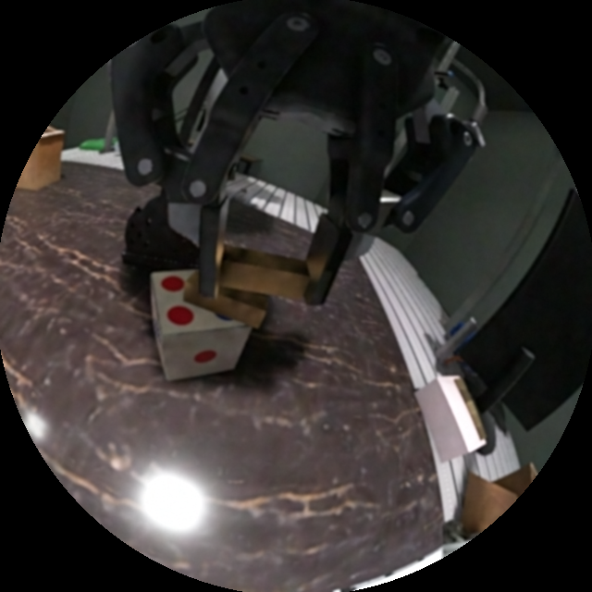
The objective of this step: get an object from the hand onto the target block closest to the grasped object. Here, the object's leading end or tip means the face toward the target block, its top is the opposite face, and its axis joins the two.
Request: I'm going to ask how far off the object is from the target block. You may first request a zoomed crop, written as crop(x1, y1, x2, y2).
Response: crop(140, 130, 400, 390)
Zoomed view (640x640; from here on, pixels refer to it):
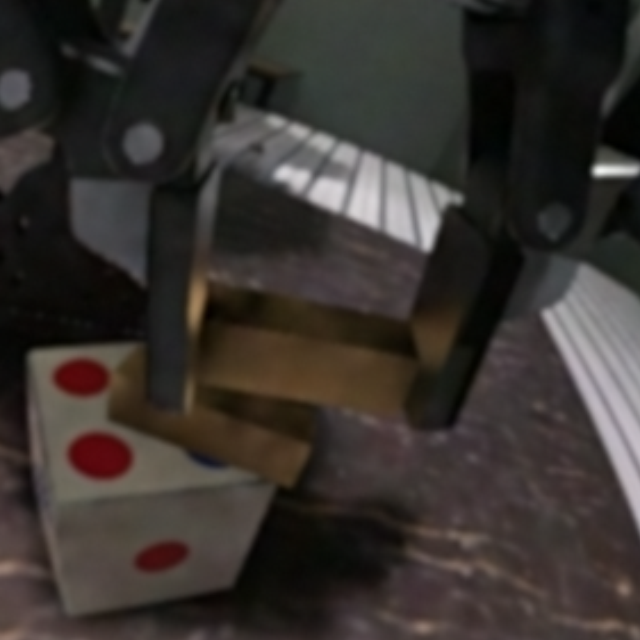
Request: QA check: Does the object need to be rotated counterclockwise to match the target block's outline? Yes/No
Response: No
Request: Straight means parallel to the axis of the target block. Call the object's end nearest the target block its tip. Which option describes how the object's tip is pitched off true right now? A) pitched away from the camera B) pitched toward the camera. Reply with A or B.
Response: A
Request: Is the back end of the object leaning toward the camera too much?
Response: Yes
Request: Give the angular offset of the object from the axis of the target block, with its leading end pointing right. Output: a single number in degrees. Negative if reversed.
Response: 9
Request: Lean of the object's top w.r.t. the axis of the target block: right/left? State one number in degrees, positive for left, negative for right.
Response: 9
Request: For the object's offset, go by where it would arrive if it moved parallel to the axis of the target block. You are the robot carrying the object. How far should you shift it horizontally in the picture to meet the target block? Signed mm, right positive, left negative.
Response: -15.3 mm
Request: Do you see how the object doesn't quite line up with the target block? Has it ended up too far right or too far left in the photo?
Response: It's ended up too far right.
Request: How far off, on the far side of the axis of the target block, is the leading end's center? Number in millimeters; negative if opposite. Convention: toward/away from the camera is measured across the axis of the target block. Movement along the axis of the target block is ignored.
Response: -4.7
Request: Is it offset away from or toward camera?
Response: Toward
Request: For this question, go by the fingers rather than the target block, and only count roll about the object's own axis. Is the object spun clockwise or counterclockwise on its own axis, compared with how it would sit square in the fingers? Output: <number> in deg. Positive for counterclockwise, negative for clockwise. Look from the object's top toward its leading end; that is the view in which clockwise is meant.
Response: -7
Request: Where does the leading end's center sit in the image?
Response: (298, 378)
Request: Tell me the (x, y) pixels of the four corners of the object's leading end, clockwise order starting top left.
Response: (204, 341), (398, 377), (401, 419), (188, 381)
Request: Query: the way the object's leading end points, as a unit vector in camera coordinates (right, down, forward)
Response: [-0.26, 0.70, 0.66]
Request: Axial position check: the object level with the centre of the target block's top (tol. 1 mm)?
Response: No
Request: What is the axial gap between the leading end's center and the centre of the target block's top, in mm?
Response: 14.4 mm
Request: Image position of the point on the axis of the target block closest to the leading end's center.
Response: (233, 340)
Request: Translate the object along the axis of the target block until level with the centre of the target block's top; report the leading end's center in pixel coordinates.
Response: (277, 428)
